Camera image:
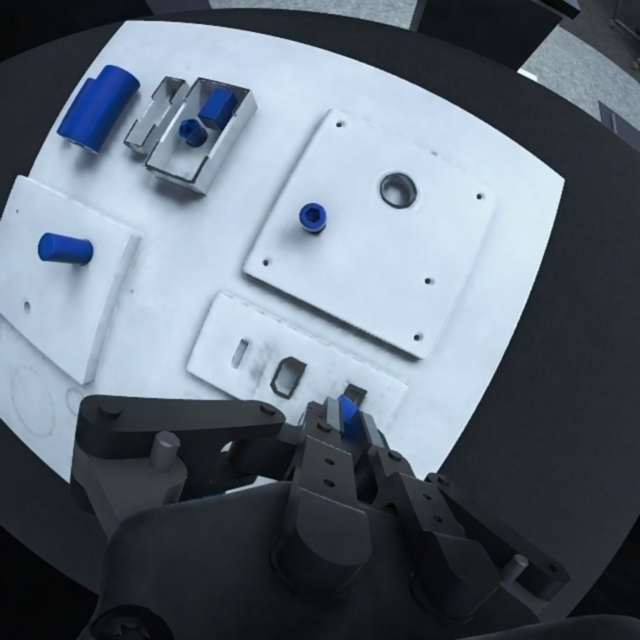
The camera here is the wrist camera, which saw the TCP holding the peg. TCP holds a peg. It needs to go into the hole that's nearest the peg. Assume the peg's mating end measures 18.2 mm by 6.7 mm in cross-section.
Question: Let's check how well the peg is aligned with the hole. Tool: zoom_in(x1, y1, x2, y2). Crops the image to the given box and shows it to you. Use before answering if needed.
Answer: zoom_in(280, 340, 380, 440)
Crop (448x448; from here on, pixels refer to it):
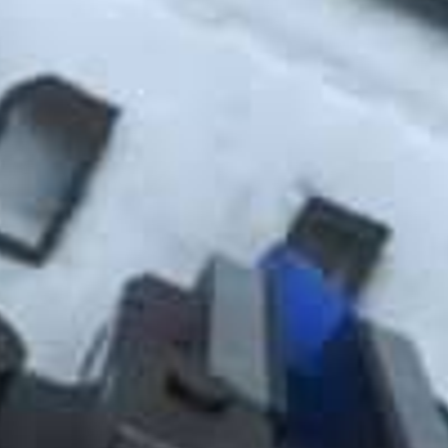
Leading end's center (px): [250, 315]
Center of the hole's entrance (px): [306, 296]
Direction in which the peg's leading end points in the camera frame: [0.02, -0.05, 1.00]
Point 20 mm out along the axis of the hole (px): [317, 357]
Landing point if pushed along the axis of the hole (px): [249, 294]
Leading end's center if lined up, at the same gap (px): [310, 318]
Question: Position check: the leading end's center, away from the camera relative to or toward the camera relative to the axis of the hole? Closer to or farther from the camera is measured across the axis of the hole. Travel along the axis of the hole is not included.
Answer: Toward
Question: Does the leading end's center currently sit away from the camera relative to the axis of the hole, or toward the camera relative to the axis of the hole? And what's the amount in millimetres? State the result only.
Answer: 1 mm toward
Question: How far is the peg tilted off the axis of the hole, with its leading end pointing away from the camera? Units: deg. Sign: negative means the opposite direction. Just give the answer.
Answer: 1
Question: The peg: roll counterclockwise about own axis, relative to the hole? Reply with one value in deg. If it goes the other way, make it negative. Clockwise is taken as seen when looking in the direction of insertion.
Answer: -12
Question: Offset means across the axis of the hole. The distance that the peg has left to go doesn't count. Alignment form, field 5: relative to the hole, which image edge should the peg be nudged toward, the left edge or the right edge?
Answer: Right edge
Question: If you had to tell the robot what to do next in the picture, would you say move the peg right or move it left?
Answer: I'd say move it right.
